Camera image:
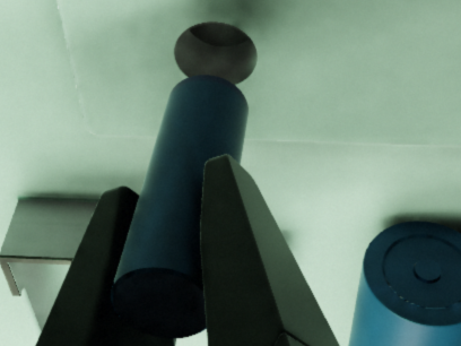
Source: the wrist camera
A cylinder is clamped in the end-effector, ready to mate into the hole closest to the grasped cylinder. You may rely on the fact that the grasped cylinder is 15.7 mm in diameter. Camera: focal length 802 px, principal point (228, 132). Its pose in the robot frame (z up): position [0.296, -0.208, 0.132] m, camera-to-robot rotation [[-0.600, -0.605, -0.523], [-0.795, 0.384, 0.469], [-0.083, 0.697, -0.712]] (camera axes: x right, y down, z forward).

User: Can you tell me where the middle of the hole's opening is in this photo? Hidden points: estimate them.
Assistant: (215, 56)
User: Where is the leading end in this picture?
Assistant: (208, 107)
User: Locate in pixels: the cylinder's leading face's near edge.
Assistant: (213, 74)
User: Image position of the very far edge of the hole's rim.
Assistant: (211, 86)
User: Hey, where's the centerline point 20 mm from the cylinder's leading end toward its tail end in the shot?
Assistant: (192, 175)
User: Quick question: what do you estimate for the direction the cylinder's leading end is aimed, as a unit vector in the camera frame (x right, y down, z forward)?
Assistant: [0.12, -0.62, 0.78]
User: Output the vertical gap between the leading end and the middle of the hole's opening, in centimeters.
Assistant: 1.34 cm
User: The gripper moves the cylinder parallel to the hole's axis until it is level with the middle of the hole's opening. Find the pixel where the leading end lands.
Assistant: (214, 62)
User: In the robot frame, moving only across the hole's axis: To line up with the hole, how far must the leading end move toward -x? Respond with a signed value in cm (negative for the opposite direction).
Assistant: -0.14
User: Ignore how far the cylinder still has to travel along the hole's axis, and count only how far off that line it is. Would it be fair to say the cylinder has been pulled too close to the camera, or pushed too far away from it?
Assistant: pushed
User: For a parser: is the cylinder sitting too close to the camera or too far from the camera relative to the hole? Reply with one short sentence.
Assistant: It is too far from the camera.
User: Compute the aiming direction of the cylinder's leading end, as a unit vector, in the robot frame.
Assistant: [-0.10, 0.03, -0.99]
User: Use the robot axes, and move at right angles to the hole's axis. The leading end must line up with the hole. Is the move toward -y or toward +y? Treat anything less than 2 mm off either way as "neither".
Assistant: neither
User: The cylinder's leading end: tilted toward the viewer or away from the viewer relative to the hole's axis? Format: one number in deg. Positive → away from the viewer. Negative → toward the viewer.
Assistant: 6
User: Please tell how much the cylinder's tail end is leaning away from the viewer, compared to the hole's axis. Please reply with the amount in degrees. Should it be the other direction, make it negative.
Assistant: -6
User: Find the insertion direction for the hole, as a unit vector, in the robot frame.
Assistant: [0.00, 0.00, -1.00]
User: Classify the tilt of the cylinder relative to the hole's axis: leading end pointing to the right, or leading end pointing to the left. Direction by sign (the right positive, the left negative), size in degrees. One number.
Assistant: 3
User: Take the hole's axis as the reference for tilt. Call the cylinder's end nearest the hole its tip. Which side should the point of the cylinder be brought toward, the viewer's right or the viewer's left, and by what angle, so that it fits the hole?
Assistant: The viewer's left, 3°
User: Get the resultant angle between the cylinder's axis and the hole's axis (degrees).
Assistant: 6°
